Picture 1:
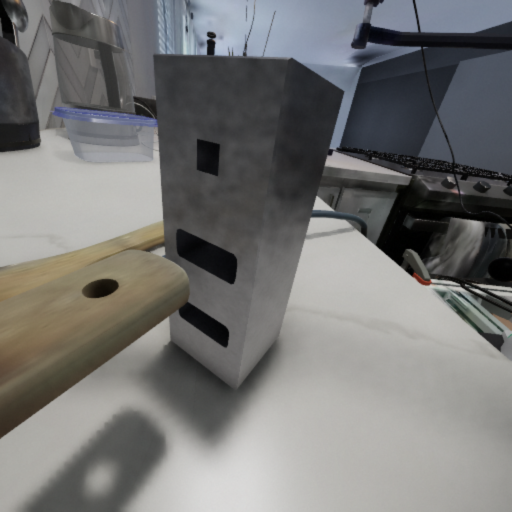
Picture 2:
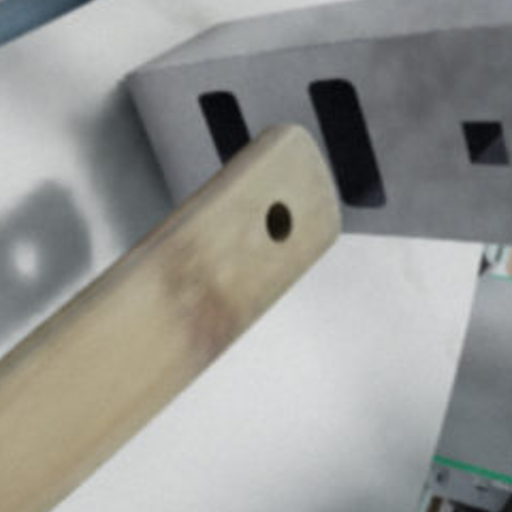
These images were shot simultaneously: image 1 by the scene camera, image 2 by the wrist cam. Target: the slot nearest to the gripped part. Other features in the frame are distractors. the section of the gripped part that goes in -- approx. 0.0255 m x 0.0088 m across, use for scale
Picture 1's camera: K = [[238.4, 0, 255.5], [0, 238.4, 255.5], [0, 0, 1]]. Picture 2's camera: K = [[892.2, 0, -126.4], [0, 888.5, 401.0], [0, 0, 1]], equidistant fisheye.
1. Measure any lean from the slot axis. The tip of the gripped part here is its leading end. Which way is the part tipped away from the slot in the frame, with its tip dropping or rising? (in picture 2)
rising

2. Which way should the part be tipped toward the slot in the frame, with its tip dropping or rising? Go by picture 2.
dropping

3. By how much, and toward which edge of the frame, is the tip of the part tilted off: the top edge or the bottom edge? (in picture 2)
3° toward the top edge

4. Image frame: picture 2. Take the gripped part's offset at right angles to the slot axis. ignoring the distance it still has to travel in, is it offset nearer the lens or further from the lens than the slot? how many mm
nearer the lens, 1.6 mm

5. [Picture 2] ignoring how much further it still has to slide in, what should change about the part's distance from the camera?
make it farther

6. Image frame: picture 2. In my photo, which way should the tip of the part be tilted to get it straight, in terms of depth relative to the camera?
Away from the camera

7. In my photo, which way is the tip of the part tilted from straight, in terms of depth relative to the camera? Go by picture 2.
Toward the camera

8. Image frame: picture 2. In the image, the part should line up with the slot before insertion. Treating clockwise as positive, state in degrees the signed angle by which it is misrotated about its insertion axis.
-2°

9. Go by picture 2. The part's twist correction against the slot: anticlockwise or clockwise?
The twist correction is clockwise.
